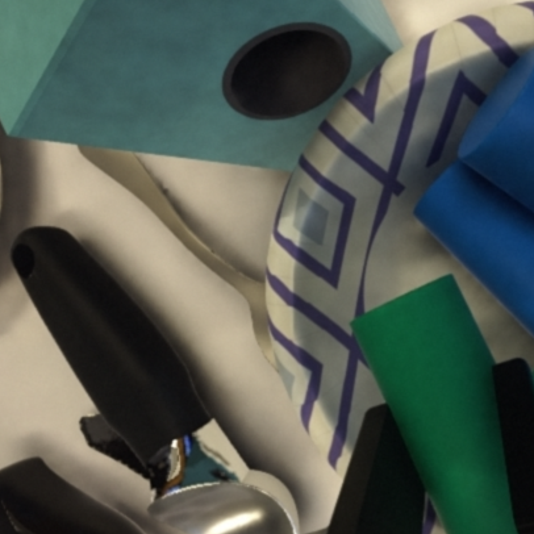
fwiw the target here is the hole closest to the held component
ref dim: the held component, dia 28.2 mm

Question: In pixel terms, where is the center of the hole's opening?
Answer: (291, 78)
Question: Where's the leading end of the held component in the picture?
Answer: (400, 297)
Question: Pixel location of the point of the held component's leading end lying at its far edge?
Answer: (401, 298)
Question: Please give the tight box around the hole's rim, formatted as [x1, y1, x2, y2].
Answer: [230, 29, 344, 115]
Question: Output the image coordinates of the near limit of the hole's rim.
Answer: (270, 36)
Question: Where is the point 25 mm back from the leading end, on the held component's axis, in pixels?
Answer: (444, 389)
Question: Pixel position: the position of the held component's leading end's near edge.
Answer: (400, 295)
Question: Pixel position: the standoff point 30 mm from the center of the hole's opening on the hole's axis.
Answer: (344, 186)
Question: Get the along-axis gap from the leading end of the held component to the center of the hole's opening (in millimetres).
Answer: 61
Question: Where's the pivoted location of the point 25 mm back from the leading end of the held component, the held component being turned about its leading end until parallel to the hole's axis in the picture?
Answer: (444, 387)
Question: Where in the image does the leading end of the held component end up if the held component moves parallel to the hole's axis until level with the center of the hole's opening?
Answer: (293, 78)
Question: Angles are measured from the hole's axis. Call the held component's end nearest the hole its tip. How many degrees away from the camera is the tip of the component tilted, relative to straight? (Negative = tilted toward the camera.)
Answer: 4°
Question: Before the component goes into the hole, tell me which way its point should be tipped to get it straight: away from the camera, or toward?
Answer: Toward
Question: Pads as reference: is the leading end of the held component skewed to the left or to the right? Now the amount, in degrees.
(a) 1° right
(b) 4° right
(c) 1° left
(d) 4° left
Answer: d
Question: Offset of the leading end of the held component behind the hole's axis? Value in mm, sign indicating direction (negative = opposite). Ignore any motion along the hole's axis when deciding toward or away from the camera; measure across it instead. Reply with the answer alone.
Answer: 0
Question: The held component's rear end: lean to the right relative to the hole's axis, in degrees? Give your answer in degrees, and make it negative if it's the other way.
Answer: -1
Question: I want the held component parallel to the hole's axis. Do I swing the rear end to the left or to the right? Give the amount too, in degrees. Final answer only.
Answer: 1° right
